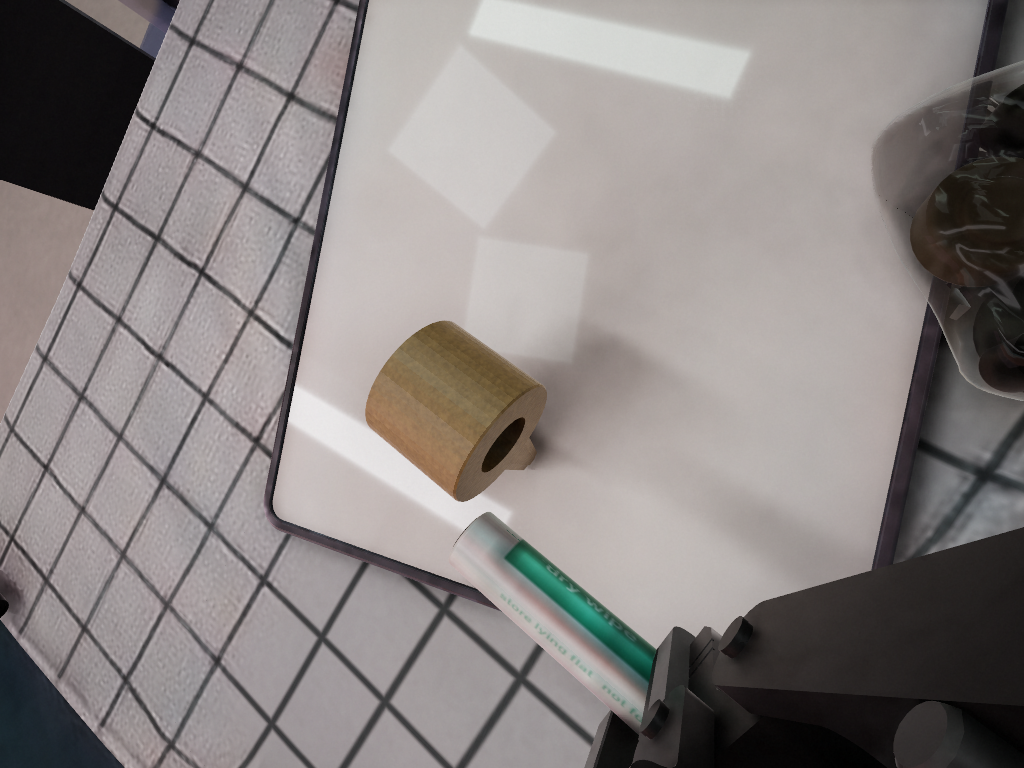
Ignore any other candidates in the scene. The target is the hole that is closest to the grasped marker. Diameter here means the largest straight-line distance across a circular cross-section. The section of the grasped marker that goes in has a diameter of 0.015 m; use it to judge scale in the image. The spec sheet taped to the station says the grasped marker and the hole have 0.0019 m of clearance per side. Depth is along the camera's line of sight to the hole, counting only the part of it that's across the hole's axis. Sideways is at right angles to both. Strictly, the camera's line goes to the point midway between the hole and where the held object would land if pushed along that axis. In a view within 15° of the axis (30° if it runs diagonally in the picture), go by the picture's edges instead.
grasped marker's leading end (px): (467, 534)
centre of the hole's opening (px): (503, 445)
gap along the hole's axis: 11.7 mm
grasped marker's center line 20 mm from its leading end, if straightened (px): (534, 592)
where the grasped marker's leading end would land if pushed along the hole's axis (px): (431, 503)
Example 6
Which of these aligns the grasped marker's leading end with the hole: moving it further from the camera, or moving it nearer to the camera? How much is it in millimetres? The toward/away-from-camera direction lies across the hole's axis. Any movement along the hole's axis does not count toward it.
18.5 mm further
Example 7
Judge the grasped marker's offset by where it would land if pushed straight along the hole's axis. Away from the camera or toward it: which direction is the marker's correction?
Away from the camera.
